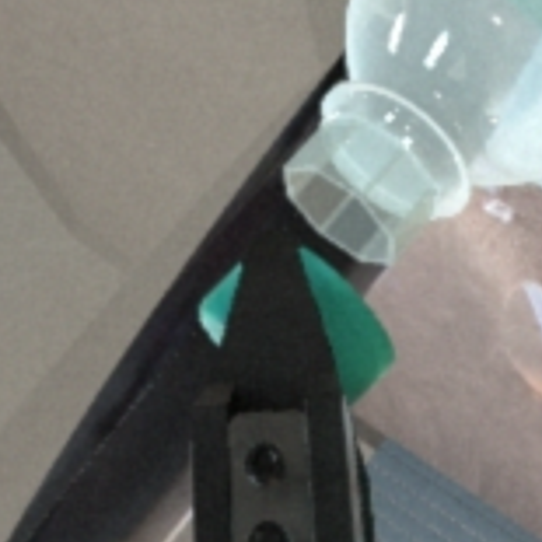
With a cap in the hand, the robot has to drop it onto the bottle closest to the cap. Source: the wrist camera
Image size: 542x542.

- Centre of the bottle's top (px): (338, 216)
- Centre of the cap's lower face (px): (329, 301)
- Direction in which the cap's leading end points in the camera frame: [0.67, -0.69, 0.27]
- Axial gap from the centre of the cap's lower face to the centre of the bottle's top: 11.7 mm
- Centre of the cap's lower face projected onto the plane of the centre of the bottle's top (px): (370, 252)
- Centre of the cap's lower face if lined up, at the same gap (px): (296, 265)
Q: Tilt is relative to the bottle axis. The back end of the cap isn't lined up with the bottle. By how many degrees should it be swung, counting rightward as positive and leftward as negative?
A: +5°
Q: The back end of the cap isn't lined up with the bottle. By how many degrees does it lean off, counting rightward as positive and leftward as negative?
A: -5°
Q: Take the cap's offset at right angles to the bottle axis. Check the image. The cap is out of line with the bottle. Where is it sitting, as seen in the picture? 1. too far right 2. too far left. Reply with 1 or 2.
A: 1
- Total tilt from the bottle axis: 5°
